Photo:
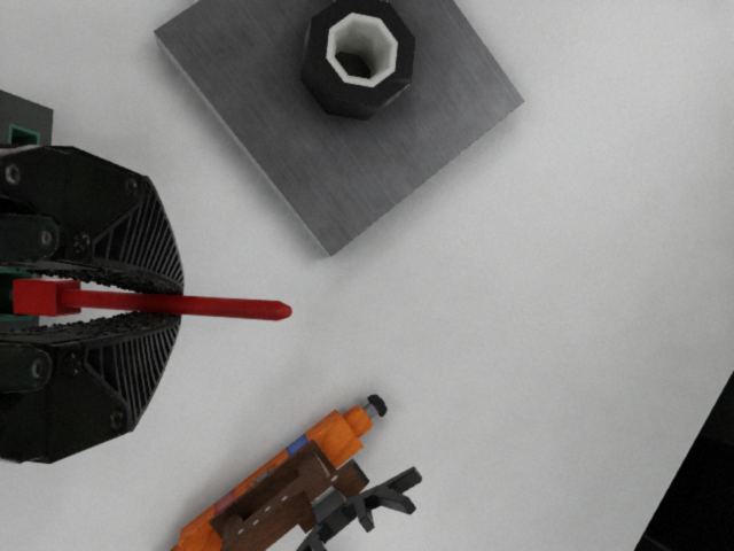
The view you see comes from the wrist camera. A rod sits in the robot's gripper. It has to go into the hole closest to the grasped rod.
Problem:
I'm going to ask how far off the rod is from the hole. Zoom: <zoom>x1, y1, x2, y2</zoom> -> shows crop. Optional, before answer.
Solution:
<zoom>0, 230, 160, 390</zoom>
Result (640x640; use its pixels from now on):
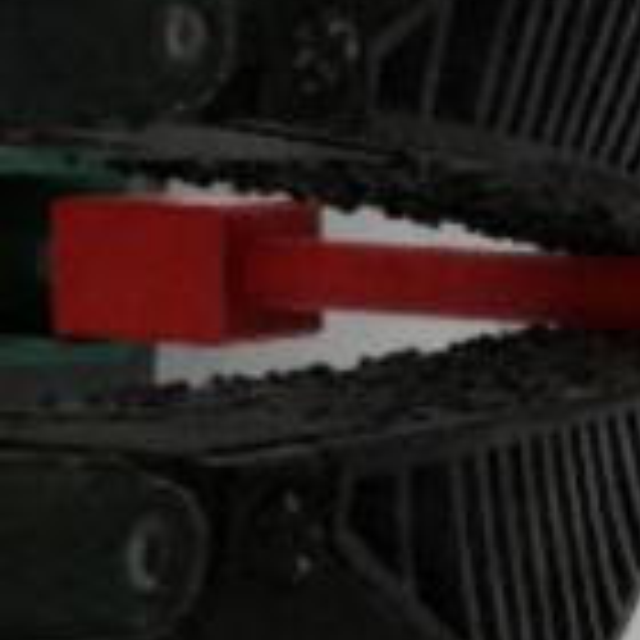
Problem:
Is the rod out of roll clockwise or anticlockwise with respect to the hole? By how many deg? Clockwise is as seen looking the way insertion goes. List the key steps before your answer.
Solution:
Across its leading end, its midline runs from [51, 229] to [51, 287]
Matched to the hole, that would run from [53, 229] to [49, 287]
So it's rolled about 5° anticlockwise
Answer: anticlockwise, 5°
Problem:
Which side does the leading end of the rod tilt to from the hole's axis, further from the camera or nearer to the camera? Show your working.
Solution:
If it were straight, the rod would be seen about 42° from end-on
It's seen about 38° from end-on
Its rear end leans 42 - 38 = 4° nearer to the camera, so its leading end points further from the camera
Answer: further
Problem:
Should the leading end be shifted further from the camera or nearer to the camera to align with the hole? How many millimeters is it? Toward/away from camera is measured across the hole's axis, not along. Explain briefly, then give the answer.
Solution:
Leading end at [51, 258], hole at [55, 259]
Gap along the axis ≈ 4.6 mm
Pushed straight in, it lands at [12, 255]
Its miss has a component of 43.5 px nearer to the camera
Scale that way ≈ 9.32 px/mm
Offset = 43.5 / 9.32 = 4.7 mm
Answer: further, 4.7 mm
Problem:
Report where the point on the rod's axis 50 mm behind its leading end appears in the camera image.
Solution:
[481, 285]
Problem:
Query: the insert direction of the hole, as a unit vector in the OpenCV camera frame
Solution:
[-0.95, -0.04, 0.31]
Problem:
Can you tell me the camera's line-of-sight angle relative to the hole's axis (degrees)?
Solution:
43°
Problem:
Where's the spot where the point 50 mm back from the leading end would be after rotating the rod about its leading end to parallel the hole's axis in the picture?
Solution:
[512, 290]
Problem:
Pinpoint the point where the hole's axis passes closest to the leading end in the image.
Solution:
[94, 262]
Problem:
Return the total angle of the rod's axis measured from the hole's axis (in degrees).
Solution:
4°
